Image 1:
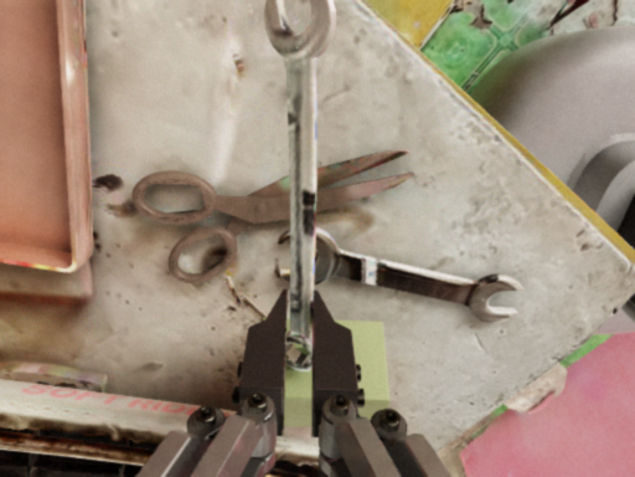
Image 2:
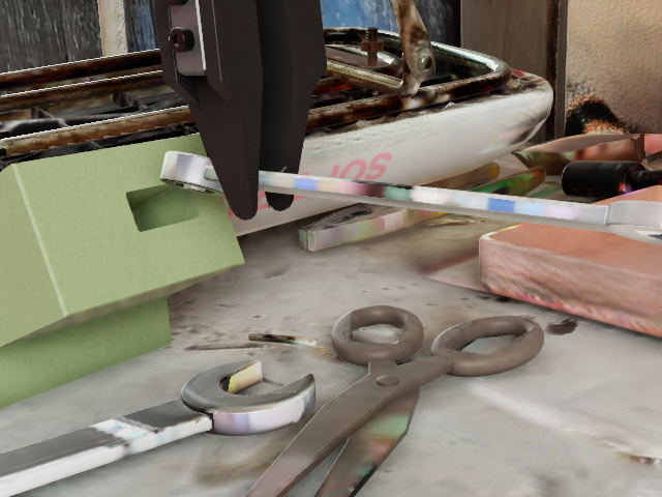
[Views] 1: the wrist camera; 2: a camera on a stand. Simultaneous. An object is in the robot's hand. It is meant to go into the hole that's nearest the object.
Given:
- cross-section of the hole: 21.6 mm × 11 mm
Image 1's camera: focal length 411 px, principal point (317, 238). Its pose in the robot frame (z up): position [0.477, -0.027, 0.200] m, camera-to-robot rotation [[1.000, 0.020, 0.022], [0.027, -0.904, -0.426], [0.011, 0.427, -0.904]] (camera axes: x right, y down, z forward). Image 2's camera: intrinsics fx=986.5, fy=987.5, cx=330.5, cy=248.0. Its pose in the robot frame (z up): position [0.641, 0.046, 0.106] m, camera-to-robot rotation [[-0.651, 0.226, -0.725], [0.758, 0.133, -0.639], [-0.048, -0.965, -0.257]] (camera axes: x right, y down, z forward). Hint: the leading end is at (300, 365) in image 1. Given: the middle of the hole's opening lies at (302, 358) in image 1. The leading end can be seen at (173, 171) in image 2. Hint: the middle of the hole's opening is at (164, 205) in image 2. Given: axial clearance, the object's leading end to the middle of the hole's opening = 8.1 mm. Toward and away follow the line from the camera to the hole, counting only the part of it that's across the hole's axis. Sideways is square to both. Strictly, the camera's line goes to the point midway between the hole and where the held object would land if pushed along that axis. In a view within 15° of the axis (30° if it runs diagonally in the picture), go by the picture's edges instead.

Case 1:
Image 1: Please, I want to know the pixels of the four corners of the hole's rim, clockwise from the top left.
(280, 346), (325, 348), (325, 371), (278, 369)
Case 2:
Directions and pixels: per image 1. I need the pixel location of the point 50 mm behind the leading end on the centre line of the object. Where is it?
(300, 264)
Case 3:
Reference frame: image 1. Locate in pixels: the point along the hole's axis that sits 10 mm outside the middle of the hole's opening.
(302, 349)
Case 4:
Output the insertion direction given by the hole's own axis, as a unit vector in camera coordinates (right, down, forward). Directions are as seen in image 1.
[-0.03, 0.65, 0.76]
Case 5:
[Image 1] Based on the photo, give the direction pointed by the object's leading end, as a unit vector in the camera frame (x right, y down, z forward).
[-0.01, 0.90, 0.43]
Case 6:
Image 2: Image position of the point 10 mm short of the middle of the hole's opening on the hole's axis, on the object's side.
(185, 193)
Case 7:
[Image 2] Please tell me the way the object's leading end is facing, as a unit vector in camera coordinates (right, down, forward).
[-0.77, -0.12, 0.63]
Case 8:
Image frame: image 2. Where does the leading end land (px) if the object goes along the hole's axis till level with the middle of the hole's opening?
(156, 181)
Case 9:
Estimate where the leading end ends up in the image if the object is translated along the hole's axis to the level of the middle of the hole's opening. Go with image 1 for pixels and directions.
(300, 372)
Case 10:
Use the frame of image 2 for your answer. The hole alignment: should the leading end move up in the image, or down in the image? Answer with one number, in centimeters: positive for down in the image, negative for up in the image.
+0.65
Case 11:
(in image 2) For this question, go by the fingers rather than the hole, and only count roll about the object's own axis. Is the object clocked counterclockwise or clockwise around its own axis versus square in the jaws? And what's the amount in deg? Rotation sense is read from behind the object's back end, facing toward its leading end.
clockwise, 24°
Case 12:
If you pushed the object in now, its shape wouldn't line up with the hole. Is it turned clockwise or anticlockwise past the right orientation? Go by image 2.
It's turned clockwise past it.
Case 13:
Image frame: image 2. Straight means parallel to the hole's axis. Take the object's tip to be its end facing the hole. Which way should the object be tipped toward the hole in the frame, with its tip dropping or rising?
dropping
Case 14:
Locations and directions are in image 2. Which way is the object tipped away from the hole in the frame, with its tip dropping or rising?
rising
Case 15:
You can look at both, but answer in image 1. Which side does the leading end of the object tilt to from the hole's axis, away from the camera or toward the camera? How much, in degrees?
toward, 24°
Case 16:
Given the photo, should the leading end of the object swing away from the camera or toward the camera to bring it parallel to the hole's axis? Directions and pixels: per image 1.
away
